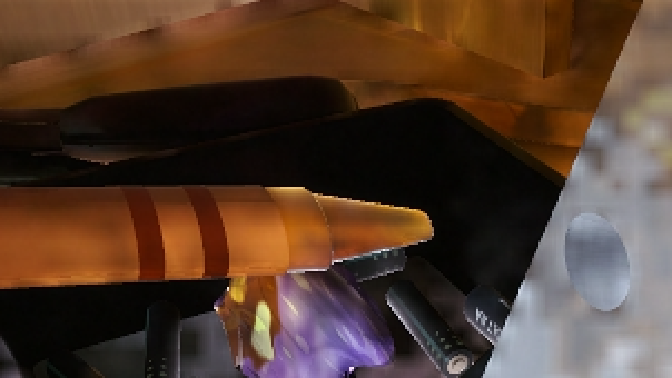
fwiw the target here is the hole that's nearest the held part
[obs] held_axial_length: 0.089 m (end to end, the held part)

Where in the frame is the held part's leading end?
x=426, y=225
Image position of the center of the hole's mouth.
x=595, y=260
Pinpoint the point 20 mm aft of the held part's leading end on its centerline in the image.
x=206, y=230
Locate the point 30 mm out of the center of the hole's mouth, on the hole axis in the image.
x=317, y=205
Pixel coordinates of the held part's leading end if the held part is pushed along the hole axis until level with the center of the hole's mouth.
x=598, y=259
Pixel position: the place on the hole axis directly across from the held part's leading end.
x=423, y=226
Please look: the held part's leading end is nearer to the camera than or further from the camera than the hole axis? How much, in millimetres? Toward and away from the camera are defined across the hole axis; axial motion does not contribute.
0.6 mm nearer
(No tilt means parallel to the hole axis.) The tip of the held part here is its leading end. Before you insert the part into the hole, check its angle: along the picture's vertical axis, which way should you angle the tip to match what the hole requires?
Down
